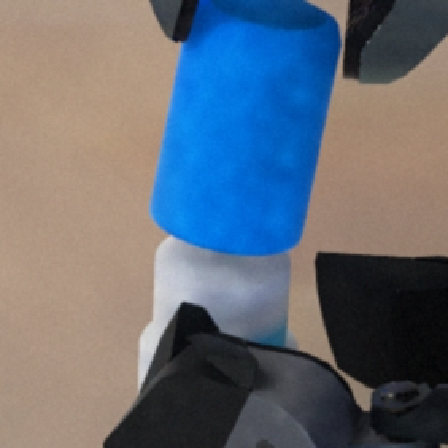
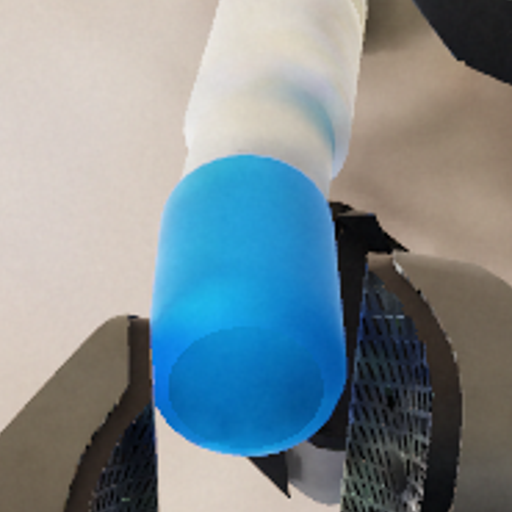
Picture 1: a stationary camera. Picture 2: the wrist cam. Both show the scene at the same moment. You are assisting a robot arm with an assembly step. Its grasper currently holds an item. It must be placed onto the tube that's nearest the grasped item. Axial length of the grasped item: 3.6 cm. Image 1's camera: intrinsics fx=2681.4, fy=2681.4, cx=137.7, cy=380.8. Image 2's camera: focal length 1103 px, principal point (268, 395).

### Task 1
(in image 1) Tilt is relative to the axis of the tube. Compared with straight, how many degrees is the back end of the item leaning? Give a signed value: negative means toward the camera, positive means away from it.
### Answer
+8°
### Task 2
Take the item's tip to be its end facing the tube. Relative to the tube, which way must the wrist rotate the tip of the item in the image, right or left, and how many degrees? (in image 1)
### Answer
Right, 8 degrees
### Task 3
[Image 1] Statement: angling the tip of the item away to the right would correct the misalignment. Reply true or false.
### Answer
true
